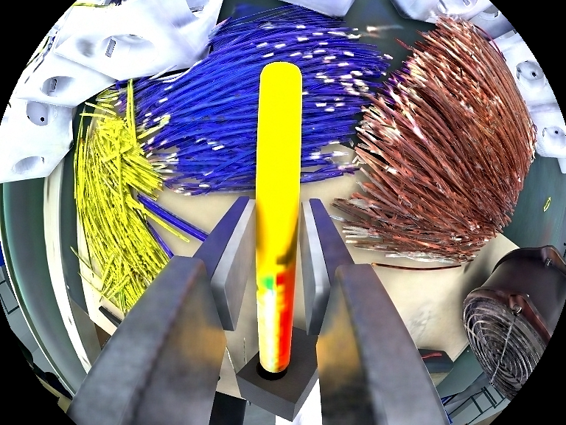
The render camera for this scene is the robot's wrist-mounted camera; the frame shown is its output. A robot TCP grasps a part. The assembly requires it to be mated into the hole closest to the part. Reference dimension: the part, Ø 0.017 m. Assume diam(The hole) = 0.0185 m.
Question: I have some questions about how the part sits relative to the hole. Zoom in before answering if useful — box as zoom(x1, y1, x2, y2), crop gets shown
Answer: zoom(190, 290, 320, 420)
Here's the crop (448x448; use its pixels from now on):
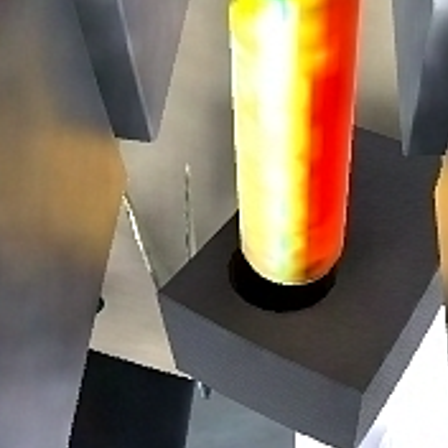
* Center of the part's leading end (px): (291, 251)
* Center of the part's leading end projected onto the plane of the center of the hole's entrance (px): (291, 260)
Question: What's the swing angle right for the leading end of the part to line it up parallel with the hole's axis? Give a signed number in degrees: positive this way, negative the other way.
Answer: 1
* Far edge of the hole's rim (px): (281, 230)
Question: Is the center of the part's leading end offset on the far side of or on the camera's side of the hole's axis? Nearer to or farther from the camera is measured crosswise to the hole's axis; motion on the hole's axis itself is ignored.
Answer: Far side
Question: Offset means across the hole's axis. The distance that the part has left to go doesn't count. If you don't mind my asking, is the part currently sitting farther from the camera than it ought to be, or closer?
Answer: farther
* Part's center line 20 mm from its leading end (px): (292, 177)
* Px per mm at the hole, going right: 5.9
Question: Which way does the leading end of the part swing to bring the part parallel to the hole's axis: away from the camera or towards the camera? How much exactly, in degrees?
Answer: 1° away
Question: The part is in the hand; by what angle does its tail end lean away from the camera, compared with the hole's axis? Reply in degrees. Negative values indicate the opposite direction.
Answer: 1
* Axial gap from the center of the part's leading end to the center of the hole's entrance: 3 mm
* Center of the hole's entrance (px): (282, 269)
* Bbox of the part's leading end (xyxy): [244, 218, 339, 287]
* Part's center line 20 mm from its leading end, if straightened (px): (291, 178)
